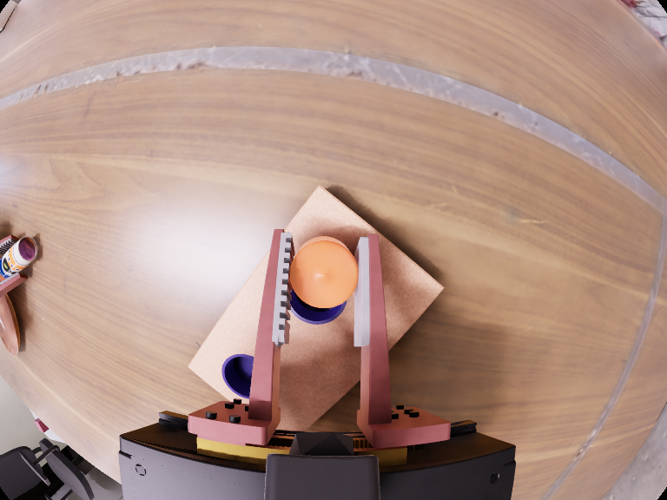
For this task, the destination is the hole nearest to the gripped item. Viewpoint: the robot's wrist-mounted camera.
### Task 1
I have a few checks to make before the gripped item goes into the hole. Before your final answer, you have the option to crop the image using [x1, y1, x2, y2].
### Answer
[240, 170, 420, 350]
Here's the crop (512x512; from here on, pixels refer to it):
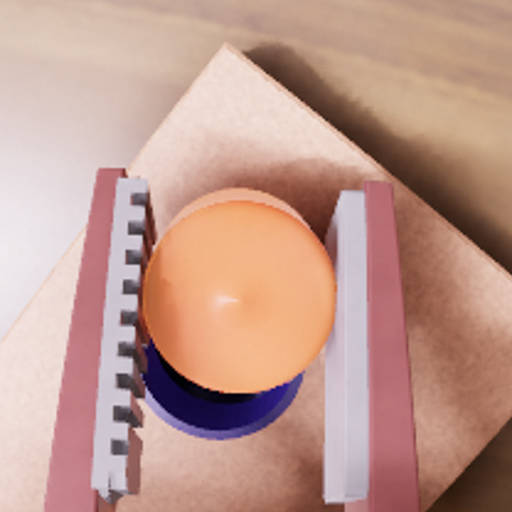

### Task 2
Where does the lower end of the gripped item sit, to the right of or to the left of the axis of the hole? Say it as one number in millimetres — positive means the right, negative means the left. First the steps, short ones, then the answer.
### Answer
Leading end at [238, 271], hole at [215, 355]
Gap along the axis ≈ 5.0 mm
Pushed straight in, it lands at [240, 267]
Its miss has a component of 25.8 px to the right
Scale that way ≈ 5.77 px/mm
Offset = 25.8 / 5.77 = 4.5 mm
So: +4.5

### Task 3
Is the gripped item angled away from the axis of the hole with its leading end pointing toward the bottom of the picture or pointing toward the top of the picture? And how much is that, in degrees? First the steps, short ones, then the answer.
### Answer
Leading end at [238, 271]
20 mm back along its center line: [239, 294]
If it were straight, that would be at [226, 294]
The difference has a component of 0.0 px toward the bottom of the picture
At about 7.05 px/mm, that's 0.0 / 7.05 = 0.0 mm
Its tail end leans asin(0.0 / 20) = 0° that way
So: 0°

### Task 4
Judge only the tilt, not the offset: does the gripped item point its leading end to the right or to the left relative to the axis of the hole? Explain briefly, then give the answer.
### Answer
Leading end at [238, 271]
20 mm back along its center line: [239, 294]
If it were straight, that would be at [226, 294]
The difference has a component of 13.5 px to the right
At about 7.12 px/mm, that's 13.5 / 7.12 = 1.9 mm
Its tail end leans asin(1.9 / 20) = 5° that way, so its leading end points to the left
So: Left

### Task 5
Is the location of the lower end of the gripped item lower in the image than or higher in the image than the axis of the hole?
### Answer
Higher

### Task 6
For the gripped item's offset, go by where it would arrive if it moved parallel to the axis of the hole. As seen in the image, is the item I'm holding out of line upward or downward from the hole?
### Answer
upward
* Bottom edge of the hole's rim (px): [216, 430]
